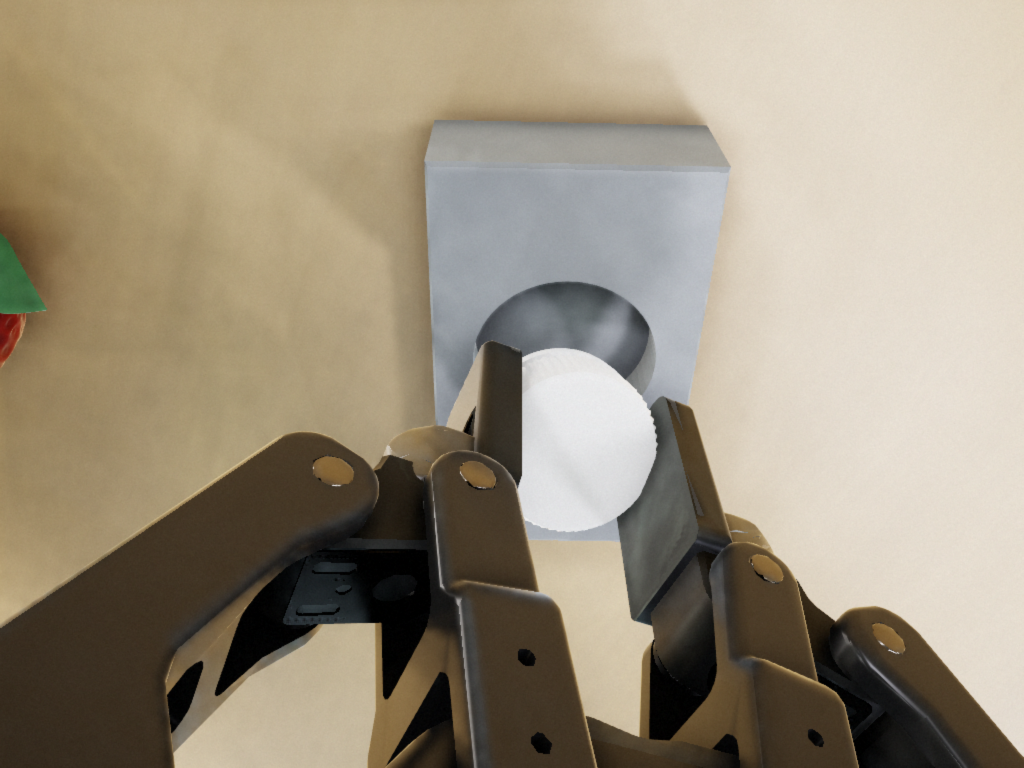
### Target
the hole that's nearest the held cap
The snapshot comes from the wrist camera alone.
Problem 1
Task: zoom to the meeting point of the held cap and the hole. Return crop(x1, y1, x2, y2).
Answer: crop(350, 170, 750, 570)
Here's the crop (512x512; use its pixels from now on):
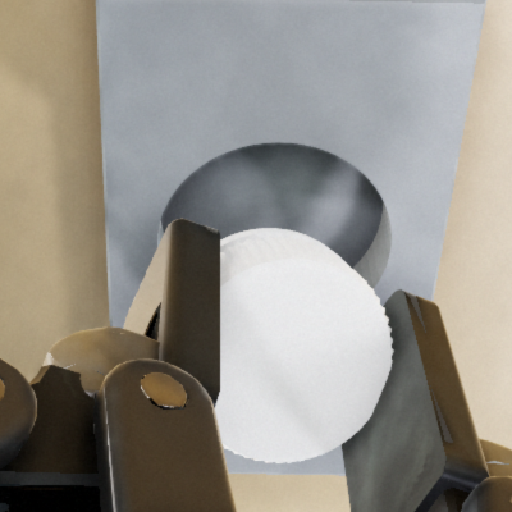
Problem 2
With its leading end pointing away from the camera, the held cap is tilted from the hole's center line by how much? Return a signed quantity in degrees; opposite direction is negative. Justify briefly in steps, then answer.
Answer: Leading end at (264, 329)
10 mm back along its center line: (278, 348)
If it were straight, that would be at (267, 373)
The difference has a component of 19.9 px towards the camera
At about 5.37 px/mm, that's 19.9 / 5.37 = 3.7 mm
Its back end leans asin(3.7 / 10) = 22° that way, so its leading end points away from the camera
So: 22
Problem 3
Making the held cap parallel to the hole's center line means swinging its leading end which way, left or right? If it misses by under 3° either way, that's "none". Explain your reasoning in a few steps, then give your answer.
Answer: Leading end at (264, 329)
10 mm back along its center line: (278, 348)
If it were straight, that would be at (267, 373)
The difference has a component of 13.0 px right
At about 7.02 px/mm, that's 13.0 / 7.02 = 1.9 mm
Its back end leans asin(1.9 / 10) = 11° that way, so its leading end points left
So: Right
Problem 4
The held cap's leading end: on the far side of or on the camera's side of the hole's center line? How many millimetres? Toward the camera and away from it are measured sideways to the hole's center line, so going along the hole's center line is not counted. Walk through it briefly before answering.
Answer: Leading end at (264, 329), hole at (274, 246)
Gap along the axis ≈ 11.7 mm
Pushed straight in, it lands at (262, 284)
Its miss has a component of 36.8 px away from the camera
Scale that way ≈ 5.18 px/mm
Offset = 36.8 / 5.18 = 7.1 mm
So: 7.1 mm to the far side
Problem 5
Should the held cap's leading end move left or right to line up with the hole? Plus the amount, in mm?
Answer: 2.4 mm right
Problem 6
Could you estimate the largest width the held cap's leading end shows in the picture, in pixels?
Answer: 207
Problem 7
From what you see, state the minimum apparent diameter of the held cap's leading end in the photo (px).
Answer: 194
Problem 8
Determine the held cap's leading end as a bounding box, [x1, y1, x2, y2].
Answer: [162, 227, 364, 427]
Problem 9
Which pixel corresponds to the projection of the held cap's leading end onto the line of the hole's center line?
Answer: (277, 290)
